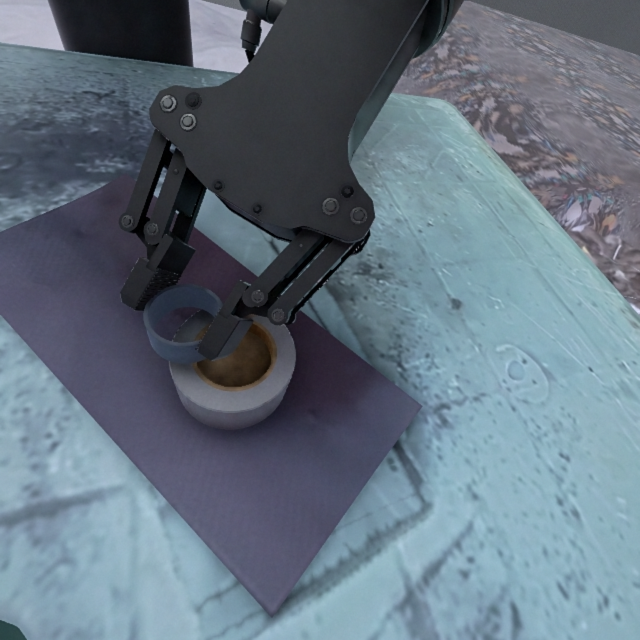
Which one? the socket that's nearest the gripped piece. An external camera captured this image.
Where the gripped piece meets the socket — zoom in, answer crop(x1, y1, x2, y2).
crop(20, 190, 330, 500)
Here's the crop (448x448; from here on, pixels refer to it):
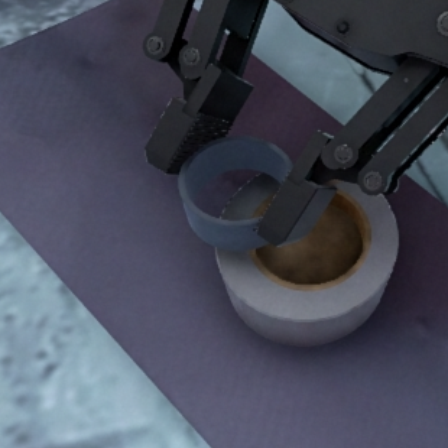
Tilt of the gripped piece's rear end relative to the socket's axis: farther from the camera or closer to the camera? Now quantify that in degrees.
1° farther
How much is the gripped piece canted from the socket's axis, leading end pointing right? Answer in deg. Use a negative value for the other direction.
-2
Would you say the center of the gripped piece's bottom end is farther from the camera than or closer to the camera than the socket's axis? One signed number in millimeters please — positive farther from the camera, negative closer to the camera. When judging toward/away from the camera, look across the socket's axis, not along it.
10.1
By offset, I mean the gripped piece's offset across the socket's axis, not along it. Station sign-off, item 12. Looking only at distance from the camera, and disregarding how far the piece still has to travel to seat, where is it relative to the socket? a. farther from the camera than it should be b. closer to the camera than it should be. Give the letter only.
a
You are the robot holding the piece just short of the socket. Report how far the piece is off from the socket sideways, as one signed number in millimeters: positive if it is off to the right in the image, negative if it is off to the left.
-18.6 mm
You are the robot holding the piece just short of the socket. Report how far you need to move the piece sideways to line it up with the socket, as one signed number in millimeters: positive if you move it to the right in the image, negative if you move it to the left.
+18.6 mm
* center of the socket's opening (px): (311, 233)
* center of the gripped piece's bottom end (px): (242, 205)
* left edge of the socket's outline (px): (253, 239)
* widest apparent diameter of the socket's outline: 112 px
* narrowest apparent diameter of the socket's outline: 97 px
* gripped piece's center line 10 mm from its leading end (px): (240, 186)
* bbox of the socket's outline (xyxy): [253, 187, 365, 285]
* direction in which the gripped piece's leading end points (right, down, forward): [-0.26, 0.55, 0.80]
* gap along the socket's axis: 3.1 mm
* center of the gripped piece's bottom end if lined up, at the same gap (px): (311, 228)
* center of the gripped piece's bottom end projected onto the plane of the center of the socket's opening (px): (243, 210)
